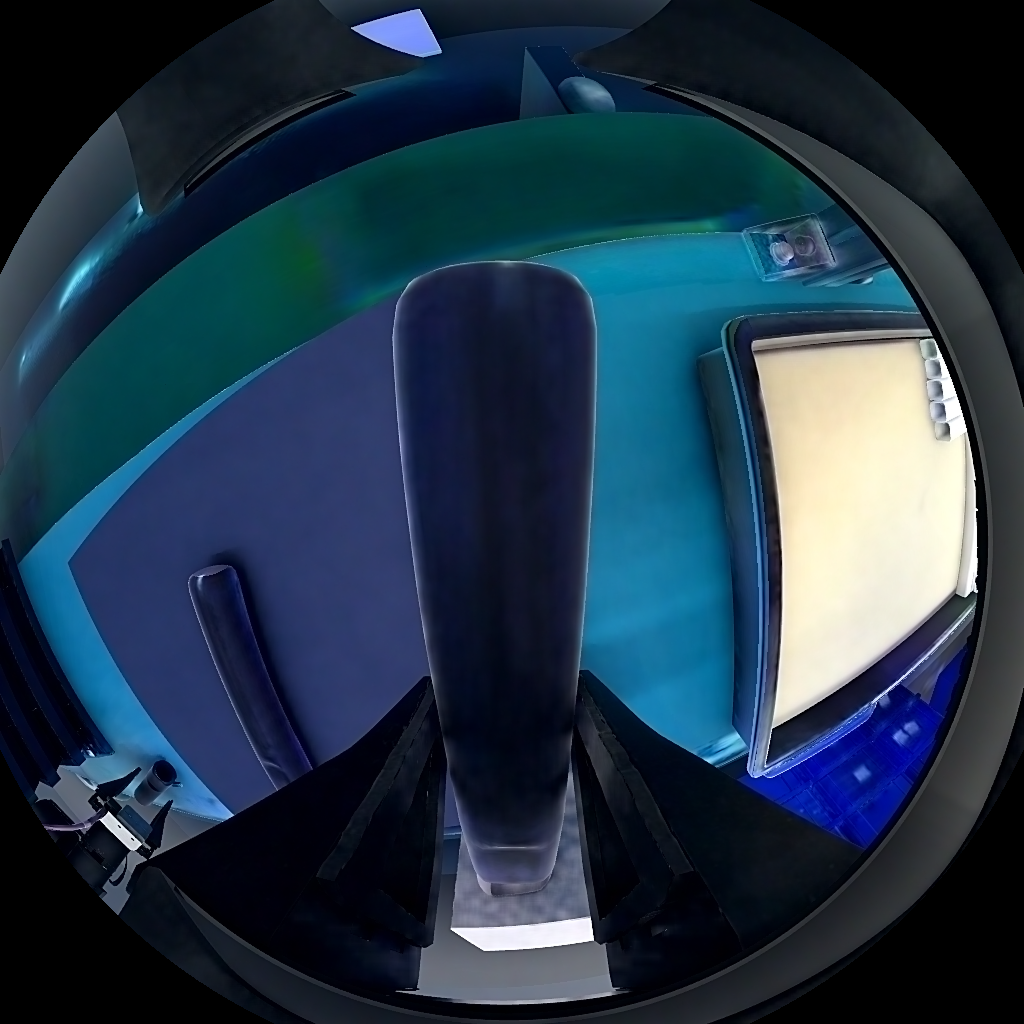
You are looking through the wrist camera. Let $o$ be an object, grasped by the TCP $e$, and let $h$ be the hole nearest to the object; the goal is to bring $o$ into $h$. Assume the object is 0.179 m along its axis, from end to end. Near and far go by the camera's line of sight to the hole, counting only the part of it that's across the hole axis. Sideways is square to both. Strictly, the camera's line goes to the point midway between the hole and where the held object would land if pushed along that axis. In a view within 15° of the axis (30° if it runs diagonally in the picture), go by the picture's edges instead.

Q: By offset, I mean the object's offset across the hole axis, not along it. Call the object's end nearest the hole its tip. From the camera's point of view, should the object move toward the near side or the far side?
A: Toward the far side.

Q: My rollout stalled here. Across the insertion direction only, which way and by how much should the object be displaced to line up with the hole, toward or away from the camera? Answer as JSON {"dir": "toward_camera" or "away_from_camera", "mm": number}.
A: {"dir": "away_from_camera", "mm": 4.8}

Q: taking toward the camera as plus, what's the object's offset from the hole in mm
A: +4.8 mm

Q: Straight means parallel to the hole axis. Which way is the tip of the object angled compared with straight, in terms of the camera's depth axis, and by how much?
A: Away from the camera, 13°

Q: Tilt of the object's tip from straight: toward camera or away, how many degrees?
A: Away, 13°

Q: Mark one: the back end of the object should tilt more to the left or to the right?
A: left

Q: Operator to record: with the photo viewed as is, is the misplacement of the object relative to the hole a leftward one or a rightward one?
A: Rightward

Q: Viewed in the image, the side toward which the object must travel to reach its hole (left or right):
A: Left

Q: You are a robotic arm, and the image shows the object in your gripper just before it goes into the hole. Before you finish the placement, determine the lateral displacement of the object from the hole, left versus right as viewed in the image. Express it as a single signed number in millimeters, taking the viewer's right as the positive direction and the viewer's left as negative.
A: +3.0 mm
